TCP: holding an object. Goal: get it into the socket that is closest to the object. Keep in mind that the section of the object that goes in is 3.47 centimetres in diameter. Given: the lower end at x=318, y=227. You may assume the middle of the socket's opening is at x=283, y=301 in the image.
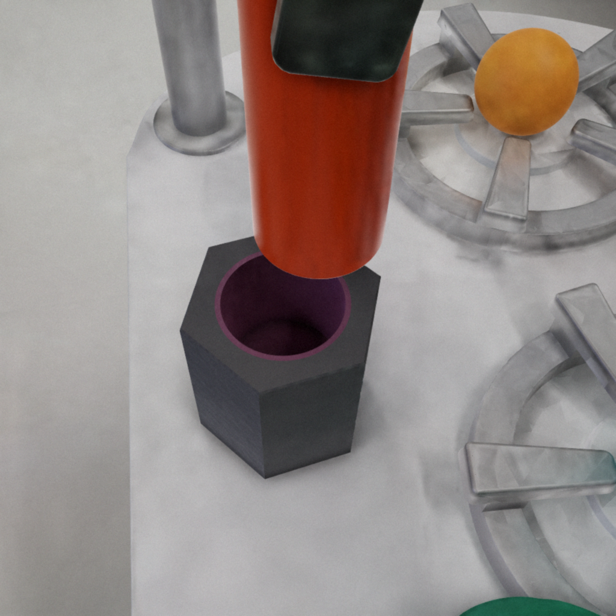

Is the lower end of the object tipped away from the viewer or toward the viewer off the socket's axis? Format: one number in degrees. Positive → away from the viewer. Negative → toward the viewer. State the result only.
0
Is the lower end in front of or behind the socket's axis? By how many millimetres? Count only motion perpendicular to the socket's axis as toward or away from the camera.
4.6 mm behind
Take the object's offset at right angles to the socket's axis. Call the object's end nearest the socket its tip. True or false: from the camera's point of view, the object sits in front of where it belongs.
False
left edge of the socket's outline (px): x=220, y=300
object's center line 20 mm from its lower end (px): x=320, y=174
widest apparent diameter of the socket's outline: 125 px
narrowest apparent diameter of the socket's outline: 103 px
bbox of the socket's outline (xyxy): [220, 252, 345, 355]
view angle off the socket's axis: 34°
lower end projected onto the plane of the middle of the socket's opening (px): x=315, y=289
